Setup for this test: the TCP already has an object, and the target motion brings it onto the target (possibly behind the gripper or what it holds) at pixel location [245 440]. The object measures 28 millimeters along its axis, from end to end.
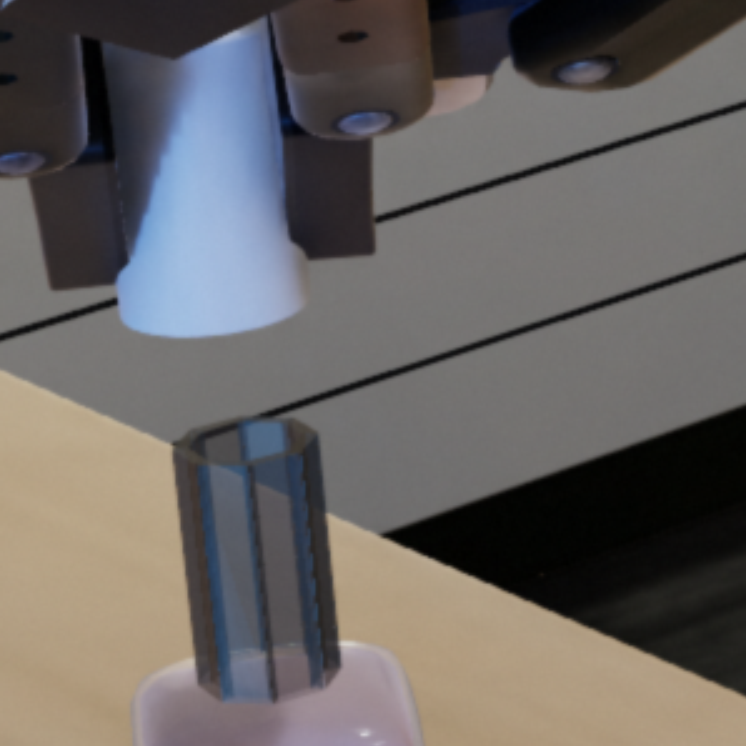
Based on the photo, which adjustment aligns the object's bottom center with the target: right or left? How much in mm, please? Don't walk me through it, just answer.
right, 1.4 mm
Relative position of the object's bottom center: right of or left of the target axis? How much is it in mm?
left, 1.4 mm
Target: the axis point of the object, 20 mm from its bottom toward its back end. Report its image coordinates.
[191, 97]
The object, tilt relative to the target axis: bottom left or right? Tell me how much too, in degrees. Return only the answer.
0 deg
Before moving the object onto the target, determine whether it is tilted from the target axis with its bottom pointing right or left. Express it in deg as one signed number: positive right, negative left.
0
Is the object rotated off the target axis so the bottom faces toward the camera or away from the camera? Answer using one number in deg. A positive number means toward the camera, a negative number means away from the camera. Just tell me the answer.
1
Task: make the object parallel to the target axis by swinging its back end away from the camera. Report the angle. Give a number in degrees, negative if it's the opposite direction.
-1
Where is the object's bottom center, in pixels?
[215, 306]
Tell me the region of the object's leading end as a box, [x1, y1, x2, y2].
[120, 276, 311, 338]
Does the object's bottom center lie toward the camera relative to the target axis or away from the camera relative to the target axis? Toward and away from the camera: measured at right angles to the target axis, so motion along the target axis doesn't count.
away
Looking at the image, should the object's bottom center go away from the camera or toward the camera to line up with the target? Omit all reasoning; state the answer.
toward
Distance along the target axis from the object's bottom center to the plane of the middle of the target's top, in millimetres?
12.6 mm
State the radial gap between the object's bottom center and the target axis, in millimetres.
2.5 mm
